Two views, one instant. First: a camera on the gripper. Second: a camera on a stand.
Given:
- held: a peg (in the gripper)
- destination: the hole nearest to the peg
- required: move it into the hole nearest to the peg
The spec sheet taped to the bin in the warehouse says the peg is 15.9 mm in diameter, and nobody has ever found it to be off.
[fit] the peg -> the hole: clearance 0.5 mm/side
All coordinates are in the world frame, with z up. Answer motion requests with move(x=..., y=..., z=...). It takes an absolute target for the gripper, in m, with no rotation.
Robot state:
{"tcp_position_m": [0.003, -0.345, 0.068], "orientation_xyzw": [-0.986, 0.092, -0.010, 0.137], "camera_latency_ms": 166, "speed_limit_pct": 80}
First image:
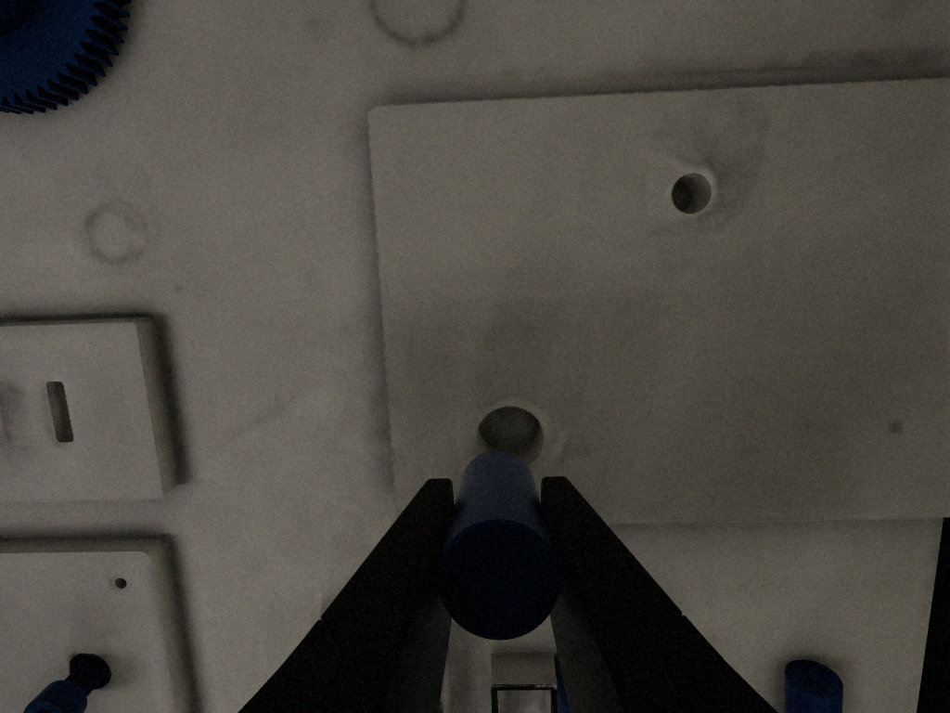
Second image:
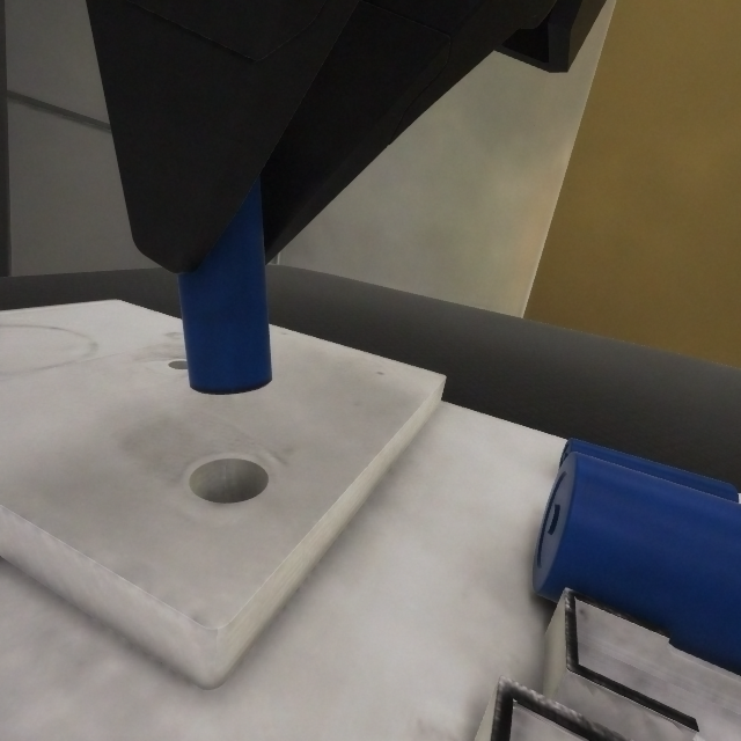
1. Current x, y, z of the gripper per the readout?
[0.003, -0.345, 0.068]
